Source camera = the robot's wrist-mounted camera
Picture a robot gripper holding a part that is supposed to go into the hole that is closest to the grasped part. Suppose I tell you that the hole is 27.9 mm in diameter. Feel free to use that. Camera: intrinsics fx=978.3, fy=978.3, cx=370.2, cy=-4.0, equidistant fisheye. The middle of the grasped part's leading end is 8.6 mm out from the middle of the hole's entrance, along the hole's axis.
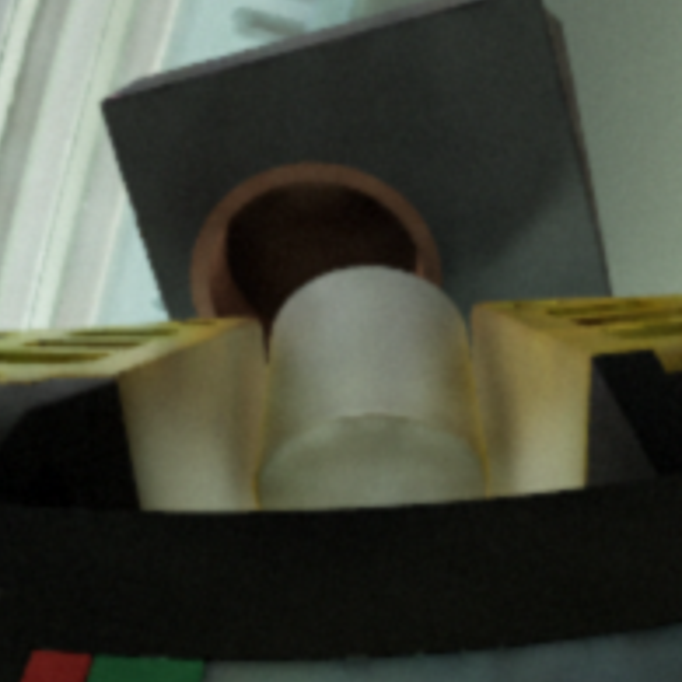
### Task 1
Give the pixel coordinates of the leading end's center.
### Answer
x=369, y=348
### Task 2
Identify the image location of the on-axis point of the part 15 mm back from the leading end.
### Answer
x=370, y=429
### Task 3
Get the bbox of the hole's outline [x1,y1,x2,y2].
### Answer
[208, 180, 423, 381]
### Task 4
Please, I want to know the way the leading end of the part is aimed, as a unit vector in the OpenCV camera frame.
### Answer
[-0.01, -0.29, 0.96]
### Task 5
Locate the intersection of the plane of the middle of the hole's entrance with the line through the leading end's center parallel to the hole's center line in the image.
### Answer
x=369, y=321
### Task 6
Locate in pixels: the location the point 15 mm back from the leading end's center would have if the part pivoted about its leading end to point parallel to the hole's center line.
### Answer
x=368, y=402
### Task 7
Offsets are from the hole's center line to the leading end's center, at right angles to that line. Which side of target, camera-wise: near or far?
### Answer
Far.
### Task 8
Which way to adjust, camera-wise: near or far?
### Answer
Near.
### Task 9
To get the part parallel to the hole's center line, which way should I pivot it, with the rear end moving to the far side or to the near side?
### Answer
near side
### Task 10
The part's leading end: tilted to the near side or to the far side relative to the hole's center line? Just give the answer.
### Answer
near side
